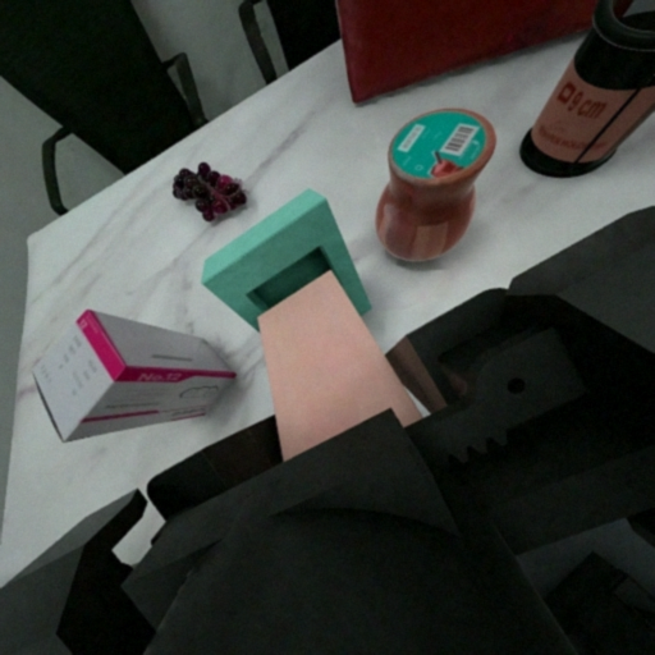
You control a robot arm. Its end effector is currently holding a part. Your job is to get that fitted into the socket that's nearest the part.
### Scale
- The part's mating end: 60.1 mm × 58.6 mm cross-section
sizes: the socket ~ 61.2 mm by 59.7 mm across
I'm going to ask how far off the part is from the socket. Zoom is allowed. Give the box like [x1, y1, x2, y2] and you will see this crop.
[160, 200, 480, 520]
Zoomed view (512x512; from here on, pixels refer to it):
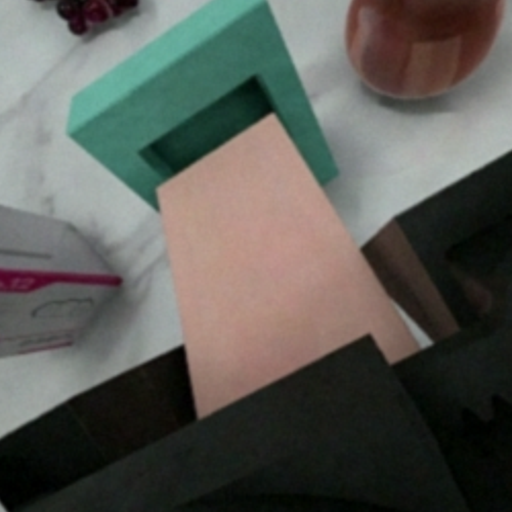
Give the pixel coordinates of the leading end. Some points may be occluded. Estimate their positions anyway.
(245, 186)
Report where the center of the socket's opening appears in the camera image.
(232, 160)
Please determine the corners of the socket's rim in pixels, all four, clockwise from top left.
(136, 152), (259, 70), (308, 166), (212, 227)
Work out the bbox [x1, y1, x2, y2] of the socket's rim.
[136, 70, 308, 227]
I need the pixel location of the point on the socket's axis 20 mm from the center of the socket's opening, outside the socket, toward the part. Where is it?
(245, 184)
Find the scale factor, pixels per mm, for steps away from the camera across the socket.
1.7
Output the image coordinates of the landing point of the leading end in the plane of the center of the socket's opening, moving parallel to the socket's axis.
(241, 177)
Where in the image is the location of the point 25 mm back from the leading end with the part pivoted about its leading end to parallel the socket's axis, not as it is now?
(262, 220)
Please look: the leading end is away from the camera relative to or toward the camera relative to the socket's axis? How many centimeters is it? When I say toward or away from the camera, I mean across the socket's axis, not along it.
1.17 cm away
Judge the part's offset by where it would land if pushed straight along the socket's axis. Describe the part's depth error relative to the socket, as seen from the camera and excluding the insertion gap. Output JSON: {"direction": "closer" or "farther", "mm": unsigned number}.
{"direction": "farther", "mm": 11.7}
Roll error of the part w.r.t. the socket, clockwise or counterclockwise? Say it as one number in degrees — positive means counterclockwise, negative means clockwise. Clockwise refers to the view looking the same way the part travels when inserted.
3
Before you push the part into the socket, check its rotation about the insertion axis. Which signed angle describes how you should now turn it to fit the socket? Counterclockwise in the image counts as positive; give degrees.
-3°
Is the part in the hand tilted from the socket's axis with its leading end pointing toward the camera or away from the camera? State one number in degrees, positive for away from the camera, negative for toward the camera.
-7
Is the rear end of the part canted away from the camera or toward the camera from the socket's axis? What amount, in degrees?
7 degrees away
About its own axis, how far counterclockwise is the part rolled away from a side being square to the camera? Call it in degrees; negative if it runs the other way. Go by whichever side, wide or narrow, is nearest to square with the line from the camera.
14
